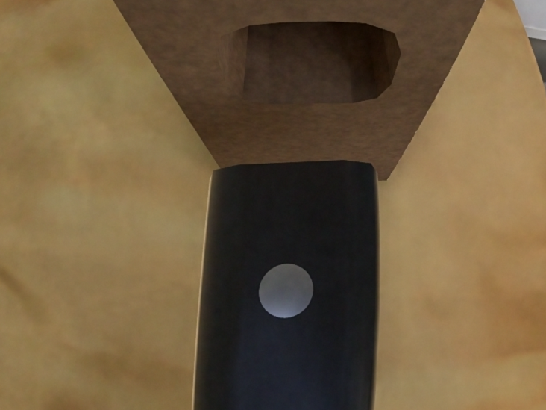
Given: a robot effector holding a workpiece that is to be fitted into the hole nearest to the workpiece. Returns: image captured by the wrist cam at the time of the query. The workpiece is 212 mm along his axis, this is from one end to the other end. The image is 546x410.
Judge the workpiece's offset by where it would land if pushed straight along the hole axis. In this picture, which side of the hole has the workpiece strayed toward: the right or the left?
It has strayed toward the left.
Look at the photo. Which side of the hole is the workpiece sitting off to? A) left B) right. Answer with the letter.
A
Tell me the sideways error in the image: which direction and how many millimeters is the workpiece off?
Left, 2.4 mm
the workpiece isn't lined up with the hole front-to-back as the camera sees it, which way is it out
back, away from the camera
